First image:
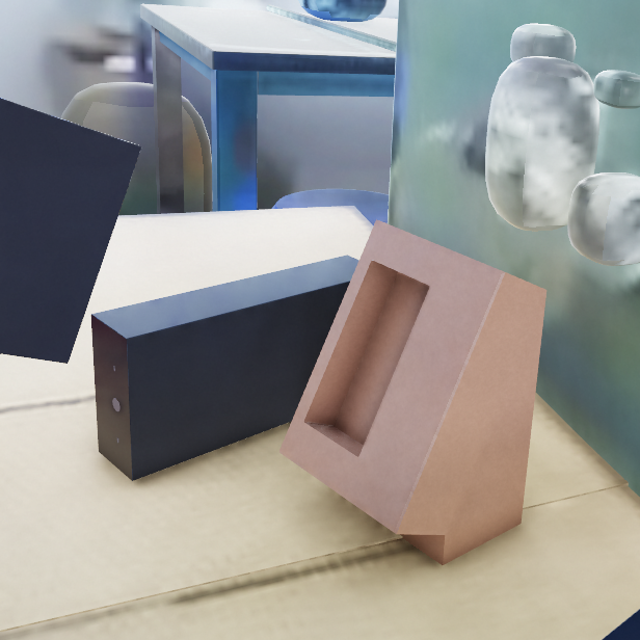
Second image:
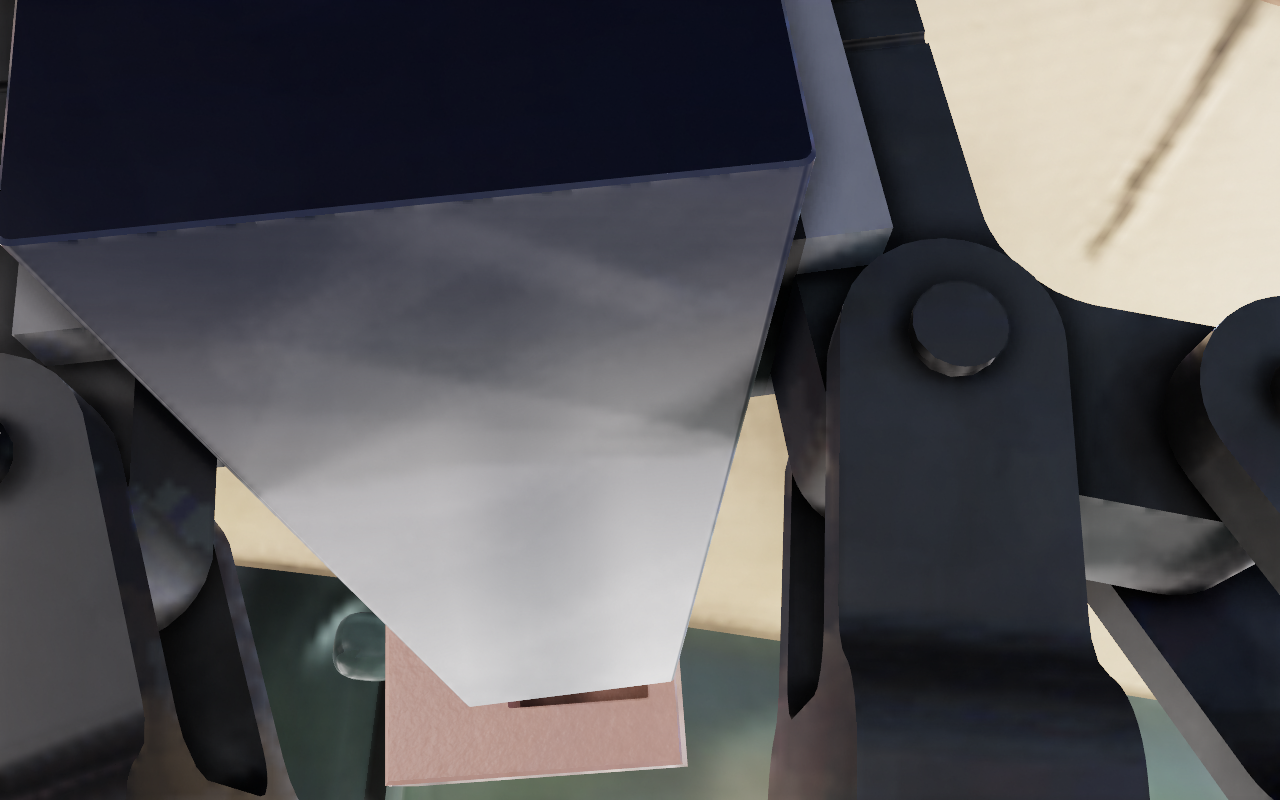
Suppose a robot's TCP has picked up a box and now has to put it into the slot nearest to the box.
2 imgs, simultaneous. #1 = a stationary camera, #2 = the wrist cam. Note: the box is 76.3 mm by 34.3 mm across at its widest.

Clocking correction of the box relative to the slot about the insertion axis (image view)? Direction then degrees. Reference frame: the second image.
CW 3 deg

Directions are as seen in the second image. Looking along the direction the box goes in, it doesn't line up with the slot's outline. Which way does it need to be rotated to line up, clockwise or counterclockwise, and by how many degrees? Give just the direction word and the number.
clockwise 3

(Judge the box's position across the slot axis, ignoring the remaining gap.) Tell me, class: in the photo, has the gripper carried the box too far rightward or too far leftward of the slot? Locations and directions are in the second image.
It has carried it too far rightward.

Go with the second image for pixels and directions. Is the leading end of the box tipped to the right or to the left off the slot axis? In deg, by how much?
Left, 5°

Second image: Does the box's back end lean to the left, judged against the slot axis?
No

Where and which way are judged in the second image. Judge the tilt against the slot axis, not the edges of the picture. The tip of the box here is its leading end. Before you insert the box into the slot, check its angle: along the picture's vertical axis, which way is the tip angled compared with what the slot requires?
Down

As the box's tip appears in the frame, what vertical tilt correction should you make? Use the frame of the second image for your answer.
Tip tilted up

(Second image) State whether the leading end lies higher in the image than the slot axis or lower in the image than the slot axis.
Lower
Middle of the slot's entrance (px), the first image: (365, 355)
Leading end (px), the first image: (85, 244)
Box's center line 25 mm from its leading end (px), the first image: (9, 225)
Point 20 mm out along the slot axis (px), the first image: (334, 348)
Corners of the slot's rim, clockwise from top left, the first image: (371, 259), (430, 286), (358, 457), (303, 421)
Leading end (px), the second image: (549, 475)
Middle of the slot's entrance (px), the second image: (570, 558)
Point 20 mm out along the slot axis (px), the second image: (560, 545)
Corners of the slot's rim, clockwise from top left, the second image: (499, 430), (629, 419), (648, 697), (507, 708)
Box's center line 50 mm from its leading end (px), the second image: (526, 362)
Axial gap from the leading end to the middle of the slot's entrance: 135.2 mm
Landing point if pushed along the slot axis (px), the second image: (622, 595)
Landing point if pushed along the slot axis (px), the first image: (355, 321)

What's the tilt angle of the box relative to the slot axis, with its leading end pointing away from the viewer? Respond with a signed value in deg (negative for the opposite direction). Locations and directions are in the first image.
-6
